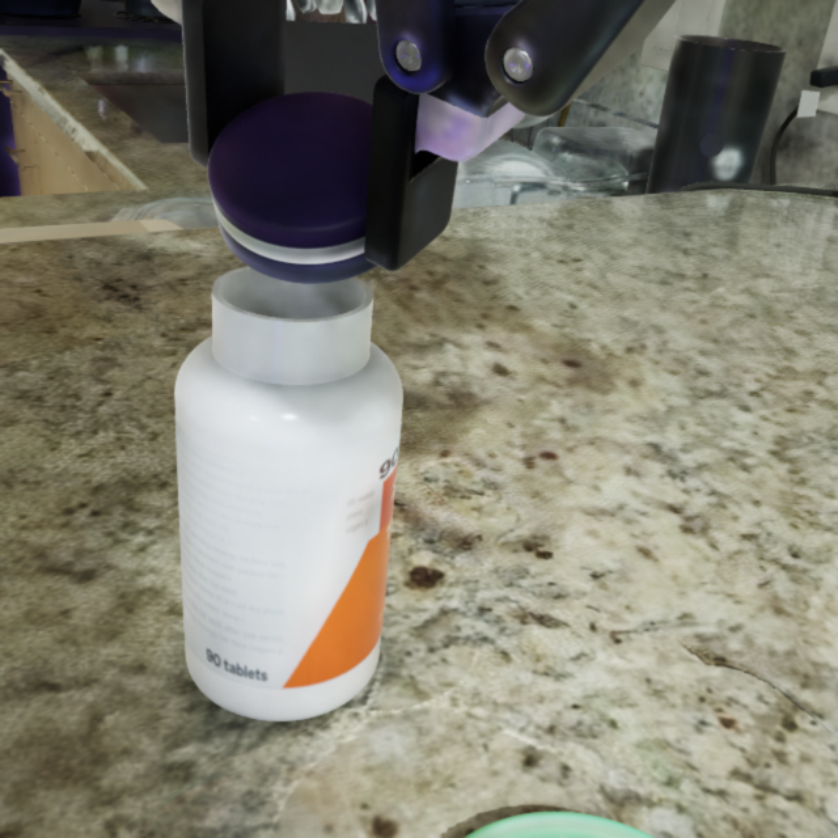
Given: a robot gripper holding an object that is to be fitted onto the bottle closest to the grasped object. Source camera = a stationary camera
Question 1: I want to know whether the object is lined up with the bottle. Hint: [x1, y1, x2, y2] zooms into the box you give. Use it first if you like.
[140, 90, 470, 420]
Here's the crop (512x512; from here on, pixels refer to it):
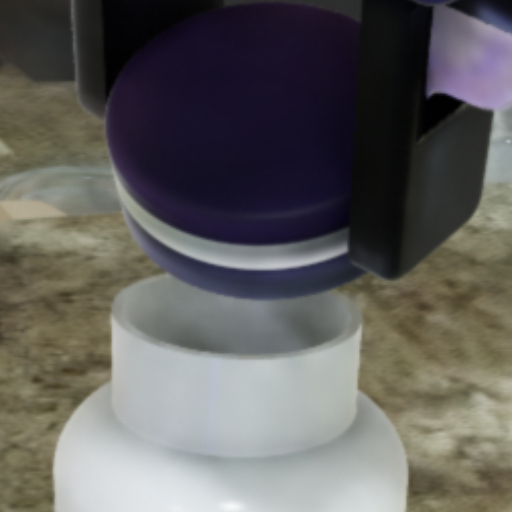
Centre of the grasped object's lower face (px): (274, 185)
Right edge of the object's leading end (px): (426, 181)
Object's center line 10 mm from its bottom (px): (267, 128)
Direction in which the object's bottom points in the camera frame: [-0.01, 0.53, 0.85]
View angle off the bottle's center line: 69°
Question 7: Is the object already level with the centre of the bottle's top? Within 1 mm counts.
No
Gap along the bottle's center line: 18 mm
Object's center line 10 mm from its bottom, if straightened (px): (277, 108)
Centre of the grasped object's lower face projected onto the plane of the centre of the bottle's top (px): (270, 311)
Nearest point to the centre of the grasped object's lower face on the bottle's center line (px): (241, 183)
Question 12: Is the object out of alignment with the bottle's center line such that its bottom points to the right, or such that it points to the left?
Right
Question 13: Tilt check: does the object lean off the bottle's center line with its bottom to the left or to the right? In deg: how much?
7° right
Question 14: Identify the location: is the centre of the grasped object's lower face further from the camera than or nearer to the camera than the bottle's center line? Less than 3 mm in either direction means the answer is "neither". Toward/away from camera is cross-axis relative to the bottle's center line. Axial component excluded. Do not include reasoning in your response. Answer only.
neither
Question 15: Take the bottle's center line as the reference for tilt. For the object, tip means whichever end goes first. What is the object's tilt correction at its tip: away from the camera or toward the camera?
The tip needs 29° toward the camera.
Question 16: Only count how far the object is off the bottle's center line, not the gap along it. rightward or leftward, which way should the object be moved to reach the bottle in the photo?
leftward
